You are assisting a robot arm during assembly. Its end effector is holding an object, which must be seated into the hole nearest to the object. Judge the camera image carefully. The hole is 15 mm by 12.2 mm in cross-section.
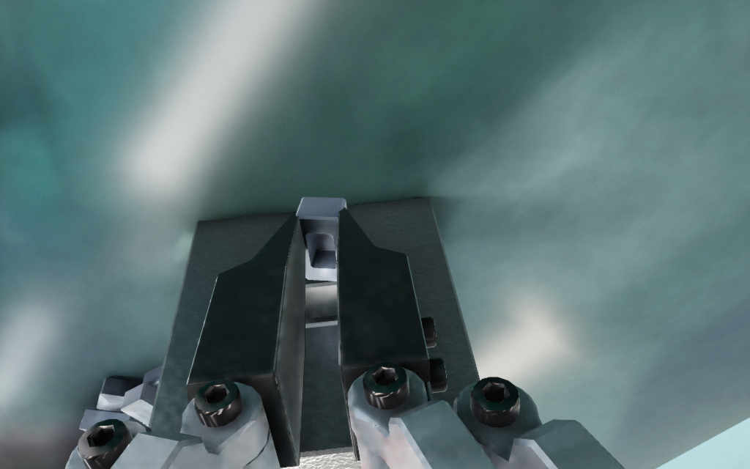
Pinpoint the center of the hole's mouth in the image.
(325, 303)
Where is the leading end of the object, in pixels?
(329, 271)
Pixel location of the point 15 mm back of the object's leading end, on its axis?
(322, 223)
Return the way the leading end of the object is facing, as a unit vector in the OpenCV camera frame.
[0.06, 0.77, 0.63]
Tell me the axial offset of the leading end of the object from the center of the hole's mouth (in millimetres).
9.3 mm
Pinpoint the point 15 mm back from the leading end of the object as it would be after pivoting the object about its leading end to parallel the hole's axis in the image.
(322, 224)
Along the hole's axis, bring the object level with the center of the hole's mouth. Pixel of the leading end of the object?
(333, 297)
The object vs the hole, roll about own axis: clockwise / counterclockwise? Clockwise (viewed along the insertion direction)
clockwise
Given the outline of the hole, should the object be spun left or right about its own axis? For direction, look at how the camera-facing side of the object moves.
right
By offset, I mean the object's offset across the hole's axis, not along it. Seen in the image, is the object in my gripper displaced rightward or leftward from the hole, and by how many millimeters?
Rightward, 2.3 mm
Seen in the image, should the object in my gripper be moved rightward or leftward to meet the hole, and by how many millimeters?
Leftward, 2.3 mm
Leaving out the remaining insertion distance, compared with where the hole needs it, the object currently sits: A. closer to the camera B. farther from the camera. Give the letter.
B
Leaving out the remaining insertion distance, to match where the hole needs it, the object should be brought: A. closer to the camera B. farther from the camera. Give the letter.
A
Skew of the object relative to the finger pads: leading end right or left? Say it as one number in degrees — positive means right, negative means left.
-1.3
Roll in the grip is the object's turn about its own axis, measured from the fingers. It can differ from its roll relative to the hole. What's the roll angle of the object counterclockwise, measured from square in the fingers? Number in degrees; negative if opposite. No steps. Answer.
-12.1
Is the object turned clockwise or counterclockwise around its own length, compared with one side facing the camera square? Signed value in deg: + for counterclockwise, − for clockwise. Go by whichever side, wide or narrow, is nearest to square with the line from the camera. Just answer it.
-16.7
